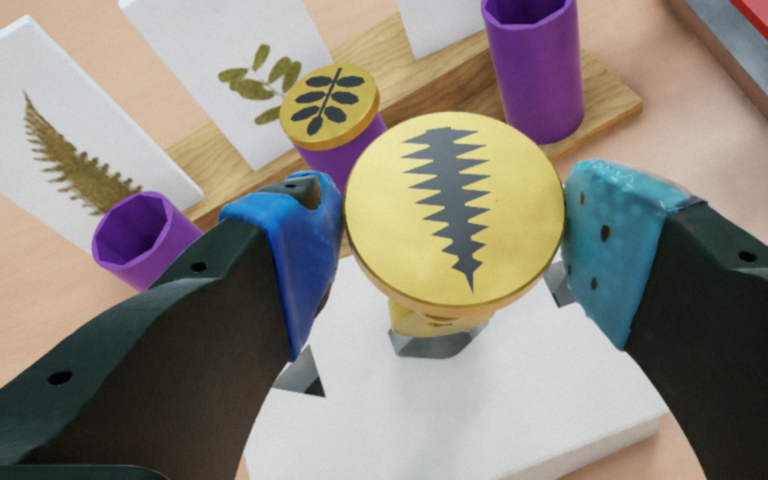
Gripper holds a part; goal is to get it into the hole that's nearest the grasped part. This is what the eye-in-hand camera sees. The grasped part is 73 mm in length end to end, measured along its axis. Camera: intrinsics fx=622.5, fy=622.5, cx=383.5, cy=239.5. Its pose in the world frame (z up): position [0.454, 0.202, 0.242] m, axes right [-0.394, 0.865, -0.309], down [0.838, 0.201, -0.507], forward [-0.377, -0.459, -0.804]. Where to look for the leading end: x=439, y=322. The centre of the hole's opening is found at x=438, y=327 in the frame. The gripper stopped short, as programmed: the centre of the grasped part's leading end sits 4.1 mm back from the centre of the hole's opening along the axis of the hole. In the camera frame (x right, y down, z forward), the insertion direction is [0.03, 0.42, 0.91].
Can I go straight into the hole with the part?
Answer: Yes. It's lined up and straight, so slide it straight in.
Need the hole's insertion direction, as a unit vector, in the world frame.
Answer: [0.00, -0.31, -0.95]
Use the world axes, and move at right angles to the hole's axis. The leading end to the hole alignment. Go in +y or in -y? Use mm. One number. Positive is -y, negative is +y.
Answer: 0
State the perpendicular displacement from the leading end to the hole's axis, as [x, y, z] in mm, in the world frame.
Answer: [0.0, 0.0, 0.0]
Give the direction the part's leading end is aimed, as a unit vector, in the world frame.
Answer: [-0.01, -0.29, -0.96]
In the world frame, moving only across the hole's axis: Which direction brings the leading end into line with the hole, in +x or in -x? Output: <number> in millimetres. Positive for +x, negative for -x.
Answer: 0
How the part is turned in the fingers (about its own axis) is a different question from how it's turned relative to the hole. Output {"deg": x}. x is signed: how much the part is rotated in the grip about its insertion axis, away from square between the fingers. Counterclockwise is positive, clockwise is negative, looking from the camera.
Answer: {"deg": 8}
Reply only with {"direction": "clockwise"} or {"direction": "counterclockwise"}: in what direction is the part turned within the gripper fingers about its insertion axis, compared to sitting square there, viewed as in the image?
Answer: {"direction": "counterclockwise"}
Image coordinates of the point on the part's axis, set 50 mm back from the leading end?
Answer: x=447, y=252
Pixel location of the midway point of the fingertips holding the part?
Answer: x=450, y=188
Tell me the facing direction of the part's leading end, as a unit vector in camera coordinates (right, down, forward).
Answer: [0.05, 0.42, 0.91]
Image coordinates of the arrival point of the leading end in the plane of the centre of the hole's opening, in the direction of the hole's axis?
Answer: x=438, y=327
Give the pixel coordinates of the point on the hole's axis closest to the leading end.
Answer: x=439, y=322
